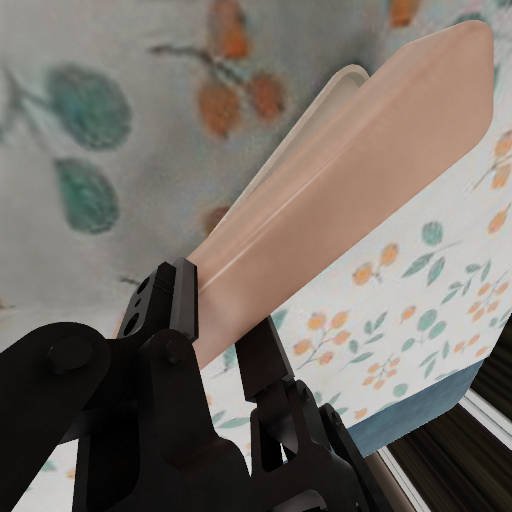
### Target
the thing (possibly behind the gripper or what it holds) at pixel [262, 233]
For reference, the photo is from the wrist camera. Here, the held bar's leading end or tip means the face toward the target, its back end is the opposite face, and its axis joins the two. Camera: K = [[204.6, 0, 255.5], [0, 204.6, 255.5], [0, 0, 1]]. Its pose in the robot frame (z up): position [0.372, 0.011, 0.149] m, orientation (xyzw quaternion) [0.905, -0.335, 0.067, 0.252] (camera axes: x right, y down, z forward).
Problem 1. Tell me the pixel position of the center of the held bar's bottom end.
(261, 242)
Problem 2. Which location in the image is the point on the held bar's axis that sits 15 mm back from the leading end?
(270, 258)
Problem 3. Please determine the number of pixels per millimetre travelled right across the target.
1.5
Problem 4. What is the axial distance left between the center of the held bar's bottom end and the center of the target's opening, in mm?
24.4
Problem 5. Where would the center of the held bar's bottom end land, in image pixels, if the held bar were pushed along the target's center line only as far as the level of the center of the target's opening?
(248, 228)
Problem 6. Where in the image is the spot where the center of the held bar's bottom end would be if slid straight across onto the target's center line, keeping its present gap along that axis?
(277, 247)
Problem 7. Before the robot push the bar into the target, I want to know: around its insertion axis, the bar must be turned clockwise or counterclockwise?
Counterclockwise
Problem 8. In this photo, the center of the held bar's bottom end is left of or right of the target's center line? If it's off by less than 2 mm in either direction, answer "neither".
left
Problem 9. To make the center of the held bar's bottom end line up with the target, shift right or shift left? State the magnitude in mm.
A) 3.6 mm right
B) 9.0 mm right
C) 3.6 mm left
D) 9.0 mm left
B
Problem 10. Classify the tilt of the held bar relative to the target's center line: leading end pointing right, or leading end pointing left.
right
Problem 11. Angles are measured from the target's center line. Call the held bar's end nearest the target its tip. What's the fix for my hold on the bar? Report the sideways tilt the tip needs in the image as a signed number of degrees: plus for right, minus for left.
-2°
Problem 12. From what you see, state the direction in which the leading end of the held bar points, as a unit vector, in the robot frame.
[0.10, 0.08, -0.99]
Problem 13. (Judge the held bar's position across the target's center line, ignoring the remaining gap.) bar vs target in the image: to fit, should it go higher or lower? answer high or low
low
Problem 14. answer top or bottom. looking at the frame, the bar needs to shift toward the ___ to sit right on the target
bottom
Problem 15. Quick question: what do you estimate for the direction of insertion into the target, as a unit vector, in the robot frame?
[0.00, 0.00, -1.00]
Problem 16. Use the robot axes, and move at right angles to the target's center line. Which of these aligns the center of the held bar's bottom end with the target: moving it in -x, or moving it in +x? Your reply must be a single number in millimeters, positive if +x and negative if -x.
4.8
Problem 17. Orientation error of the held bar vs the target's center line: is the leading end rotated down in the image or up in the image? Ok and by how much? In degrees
7° up
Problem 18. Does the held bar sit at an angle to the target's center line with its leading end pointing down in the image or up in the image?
up
